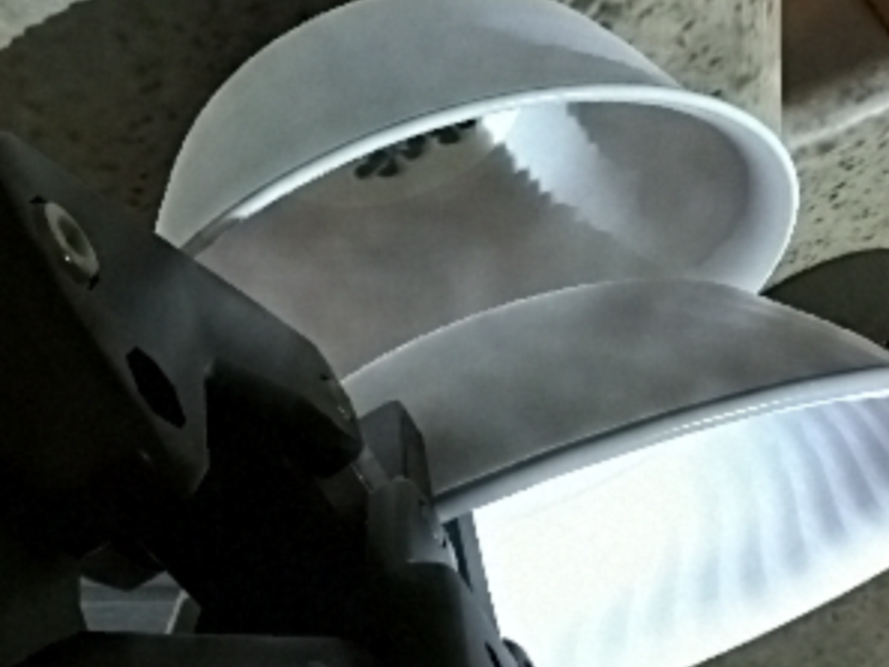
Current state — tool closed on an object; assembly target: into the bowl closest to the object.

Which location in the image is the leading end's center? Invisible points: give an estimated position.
[507, 420]
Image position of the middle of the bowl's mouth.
[470, 334]
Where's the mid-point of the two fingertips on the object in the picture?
[371, 488]
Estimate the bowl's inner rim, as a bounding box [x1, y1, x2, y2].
[120, 105, 787, 492]
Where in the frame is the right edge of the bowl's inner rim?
[788, 217]
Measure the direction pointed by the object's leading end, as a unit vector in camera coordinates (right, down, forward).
[-0.31, -0.79, 0.53]
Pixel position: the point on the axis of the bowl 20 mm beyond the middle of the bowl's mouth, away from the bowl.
[501, 419]
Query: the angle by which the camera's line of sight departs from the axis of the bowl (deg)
63
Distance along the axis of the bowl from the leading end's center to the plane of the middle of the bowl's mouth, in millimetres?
17.4 mm
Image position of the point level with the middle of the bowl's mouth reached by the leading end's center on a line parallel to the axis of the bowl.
[481, 349]
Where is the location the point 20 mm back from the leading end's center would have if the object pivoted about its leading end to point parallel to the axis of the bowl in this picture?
[540, 510]
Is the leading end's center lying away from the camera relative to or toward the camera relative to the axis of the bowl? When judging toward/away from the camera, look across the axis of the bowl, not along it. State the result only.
Away
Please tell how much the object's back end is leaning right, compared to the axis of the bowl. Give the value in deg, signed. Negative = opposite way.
0
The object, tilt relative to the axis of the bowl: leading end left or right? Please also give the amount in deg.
0°
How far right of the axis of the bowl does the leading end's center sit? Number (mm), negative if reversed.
1.1
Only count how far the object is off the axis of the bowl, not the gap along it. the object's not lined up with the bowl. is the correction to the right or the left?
to the left
